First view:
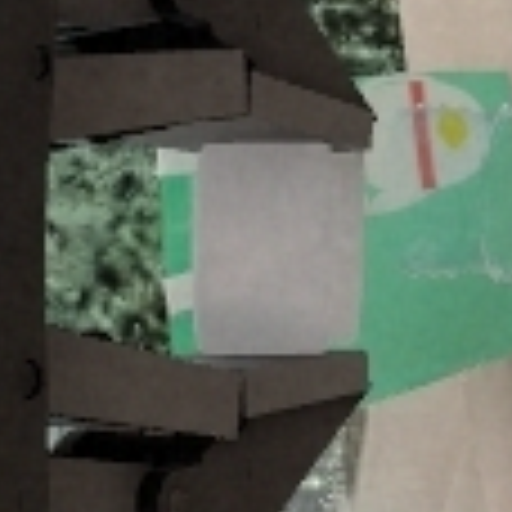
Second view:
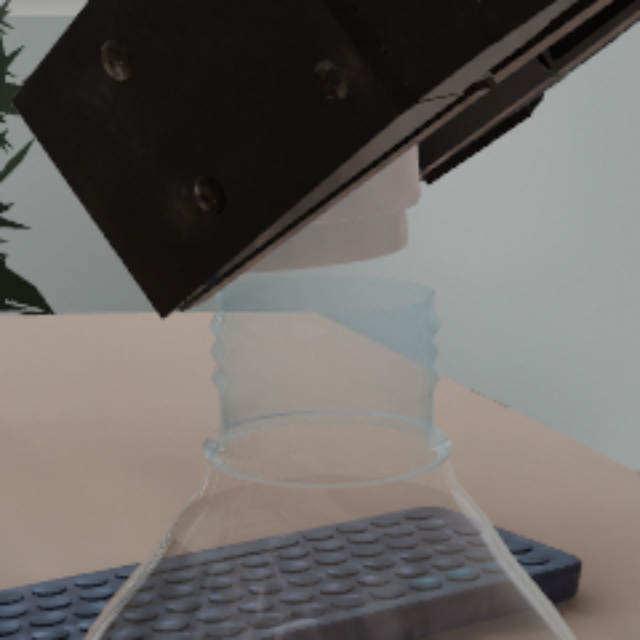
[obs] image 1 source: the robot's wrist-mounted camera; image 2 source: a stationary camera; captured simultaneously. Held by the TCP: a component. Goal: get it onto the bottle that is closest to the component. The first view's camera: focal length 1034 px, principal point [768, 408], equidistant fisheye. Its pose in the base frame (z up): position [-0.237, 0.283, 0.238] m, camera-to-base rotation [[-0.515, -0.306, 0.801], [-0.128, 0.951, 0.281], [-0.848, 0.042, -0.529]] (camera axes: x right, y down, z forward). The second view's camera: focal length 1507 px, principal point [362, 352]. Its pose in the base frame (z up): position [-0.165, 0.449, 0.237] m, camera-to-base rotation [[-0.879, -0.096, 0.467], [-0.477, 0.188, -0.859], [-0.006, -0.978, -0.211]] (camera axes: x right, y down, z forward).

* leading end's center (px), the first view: [354, 247]
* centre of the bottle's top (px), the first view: [408, 189]
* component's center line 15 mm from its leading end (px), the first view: [258, 248]
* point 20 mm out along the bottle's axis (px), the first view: [279, 187]
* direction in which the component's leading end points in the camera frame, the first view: [0.88, -0.03, 0.48]
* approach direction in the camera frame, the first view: [0.85, -0.04, 0.53]
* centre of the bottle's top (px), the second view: [326, 311]
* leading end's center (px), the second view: [275, 253]
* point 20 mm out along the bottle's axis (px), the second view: [324, 137]
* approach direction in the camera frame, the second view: [0.01, 0.98, 0.21]
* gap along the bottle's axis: 0.79 cm
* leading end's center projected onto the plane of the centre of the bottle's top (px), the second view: [277, 324]
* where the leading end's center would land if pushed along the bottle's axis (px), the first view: [403, 248]
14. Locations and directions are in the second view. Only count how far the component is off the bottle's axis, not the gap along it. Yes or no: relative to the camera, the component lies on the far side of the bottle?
No
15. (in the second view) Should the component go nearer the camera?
No
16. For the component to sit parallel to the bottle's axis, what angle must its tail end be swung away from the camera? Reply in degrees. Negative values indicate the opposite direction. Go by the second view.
-1
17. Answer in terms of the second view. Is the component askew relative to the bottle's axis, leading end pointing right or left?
right
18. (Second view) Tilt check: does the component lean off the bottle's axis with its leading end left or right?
right
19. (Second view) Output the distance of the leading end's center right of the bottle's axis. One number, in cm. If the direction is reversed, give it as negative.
-0.56
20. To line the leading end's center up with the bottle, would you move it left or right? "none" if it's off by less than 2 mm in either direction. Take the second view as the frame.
right
